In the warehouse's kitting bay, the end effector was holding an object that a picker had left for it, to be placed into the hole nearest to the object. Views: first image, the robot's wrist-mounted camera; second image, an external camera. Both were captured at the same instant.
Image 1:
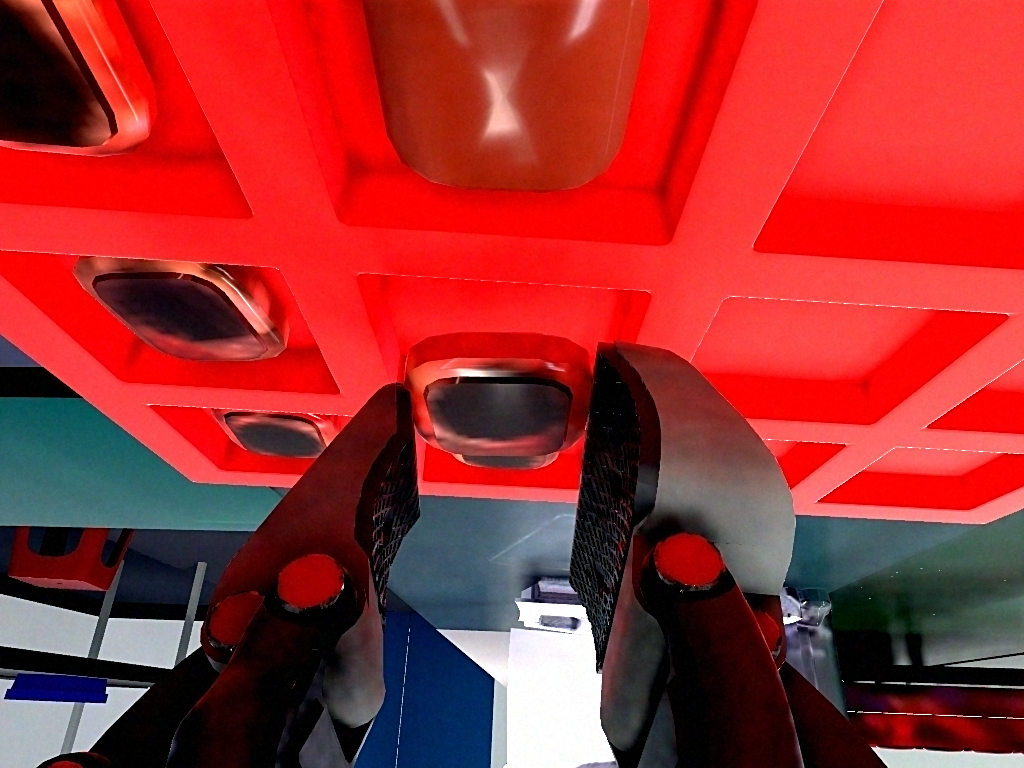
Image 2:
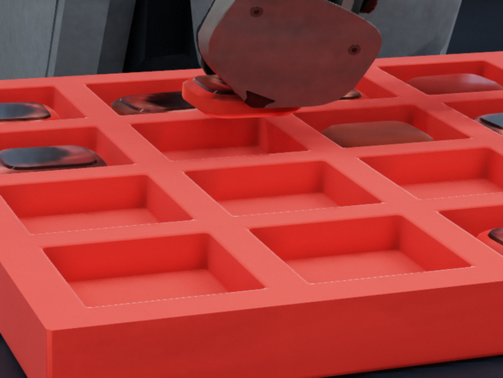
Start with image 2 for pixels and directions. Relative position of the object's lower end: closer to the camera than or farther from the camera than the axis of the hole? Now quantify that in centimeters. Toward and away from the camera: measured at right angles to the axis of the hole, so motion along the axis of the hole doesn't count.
0.36 cm farther
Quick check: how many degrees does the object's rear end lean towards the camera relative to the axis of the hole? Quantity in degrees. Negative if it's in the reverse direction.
1
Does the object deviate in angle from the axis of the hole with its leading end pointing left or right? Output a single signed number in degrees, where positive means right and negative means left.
-2
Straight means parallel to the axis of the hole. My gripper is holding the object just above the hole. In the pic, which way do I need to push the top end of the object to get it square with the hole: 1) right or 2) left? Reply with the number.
2
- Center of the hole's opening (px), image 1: (504, 354)
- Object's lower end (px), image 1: (500, 377)
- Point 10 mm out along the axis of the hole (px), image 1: (501, 398)
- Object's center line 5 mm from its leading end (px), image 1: (499, 401)
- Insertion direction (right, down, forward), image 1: [0.04, -0.90, 0.43]
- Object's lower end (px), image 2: (241, 108)
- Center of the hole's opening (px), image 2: (217, 136)
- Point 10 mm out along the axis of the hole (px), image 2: (218, 109)
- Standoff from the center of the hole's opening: 0.98 cm
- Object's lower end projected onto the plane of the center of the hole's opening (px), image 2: (240, 134)
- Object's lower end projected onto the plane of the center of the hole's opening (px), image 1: (502, 332)
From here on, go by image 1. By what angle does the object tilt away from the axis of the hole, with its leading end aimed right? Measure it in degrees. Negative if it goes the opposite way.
-1
